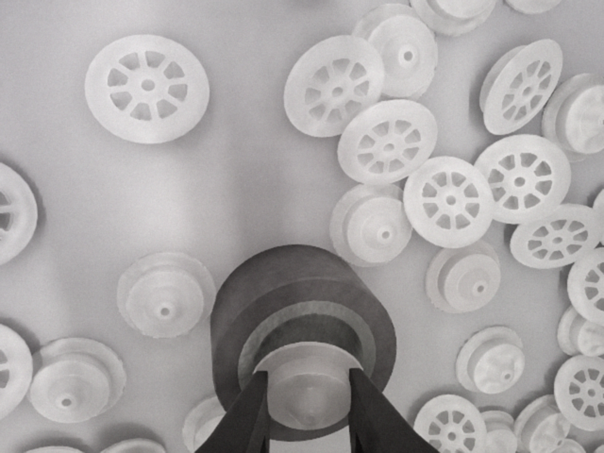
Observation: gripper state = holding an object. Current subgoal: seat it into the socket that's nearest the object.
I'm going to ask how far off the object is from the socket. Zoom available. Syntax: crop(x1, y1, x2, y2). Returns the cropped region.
crop(190, 253, 390, 453)
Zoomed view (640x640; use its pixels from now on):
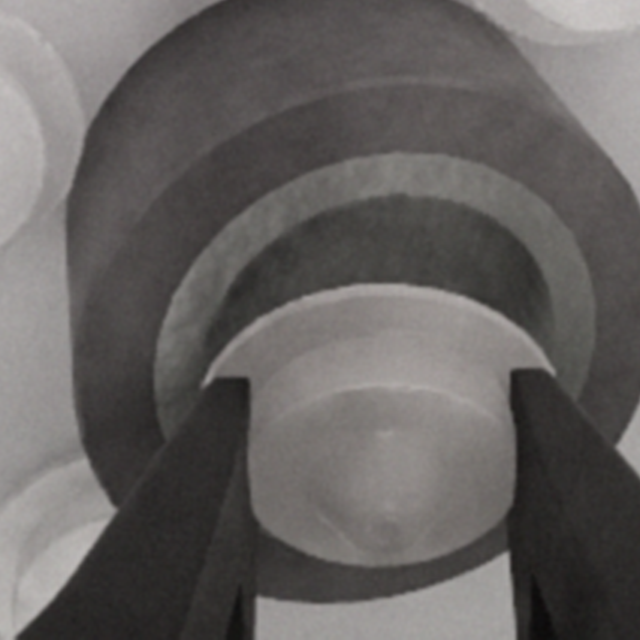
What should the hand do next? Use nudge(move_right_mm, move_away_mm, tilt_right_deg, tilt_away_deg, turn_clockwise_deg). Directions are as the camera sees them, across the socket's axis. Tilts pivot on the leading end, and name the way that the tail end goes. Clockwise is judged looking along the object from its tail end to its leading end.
nudge(1.5, 2.2, 15, -10, 0)
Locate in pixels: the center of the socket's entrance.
(382, 358)
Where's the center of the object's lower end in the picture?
(379, 403)
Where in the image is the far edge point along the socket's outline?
(434, 494)
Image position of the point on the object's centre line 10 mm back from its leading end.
(383, 513)
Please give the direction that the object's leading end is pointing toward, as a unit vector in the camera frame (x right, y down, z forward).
[-0.02, -0.52, 0.85]
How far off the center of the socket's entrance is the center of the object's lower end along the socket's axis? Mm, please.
8 mm
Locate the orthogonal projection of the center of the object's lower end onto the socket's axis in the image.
(405, 416)
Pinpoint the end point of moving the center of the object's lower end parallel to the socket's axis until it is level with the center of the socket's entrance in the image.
(357, 345)
